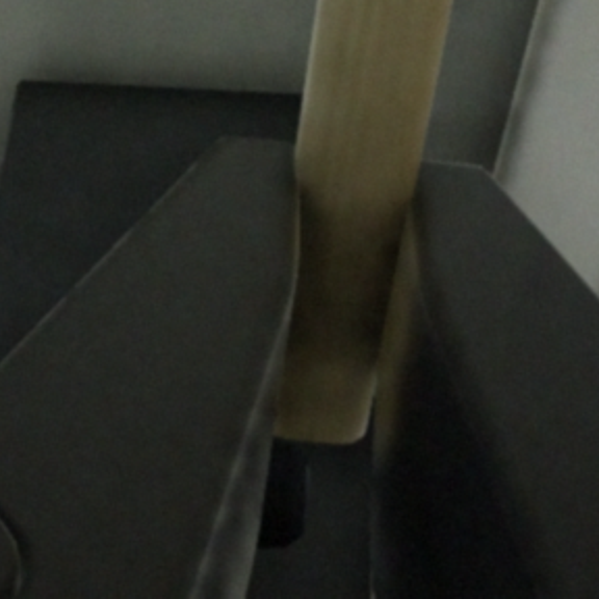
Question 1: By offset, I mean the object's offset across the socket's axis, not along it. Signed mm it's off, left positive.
-4.0 mm

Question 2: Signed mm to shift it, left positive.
4.0 mm

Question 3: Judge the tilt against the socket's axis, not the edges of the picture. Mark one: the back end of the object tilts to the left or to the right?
right

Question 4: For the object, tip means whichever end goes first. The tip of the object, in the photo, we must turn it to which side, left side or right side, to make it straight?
right

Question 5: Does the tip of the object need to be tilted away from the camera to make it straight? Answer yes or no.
no

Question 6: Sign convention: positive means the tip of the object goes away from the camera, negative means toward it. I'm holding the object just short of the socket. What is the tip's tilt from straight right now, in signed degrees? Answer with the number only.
7
